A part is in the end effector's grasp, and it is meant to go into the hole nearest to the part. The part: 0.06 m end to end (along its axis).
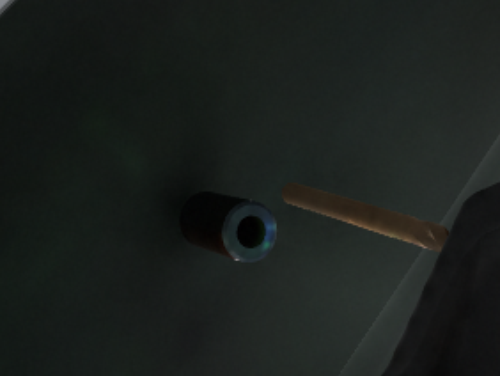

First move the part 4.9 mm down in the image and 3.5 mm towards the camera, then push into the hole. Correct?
No. Swing the part's tail end 3° up in the image, pivoting on its leading end. Then make that move, and guide it straight in.
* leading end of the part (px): (290, 192)
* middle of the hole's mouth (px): (251, 232)
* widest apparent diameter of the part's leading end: 21 px
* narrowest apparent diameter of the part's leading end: 19 px
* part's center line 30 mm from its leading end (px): (426, 235)
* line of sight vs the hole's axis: 23°
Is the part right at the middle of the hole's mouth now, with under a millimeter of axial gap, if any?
yes
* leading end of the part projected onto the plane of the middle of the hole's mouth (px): (289, 192)
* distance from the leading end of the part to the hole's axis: 6.0 mm
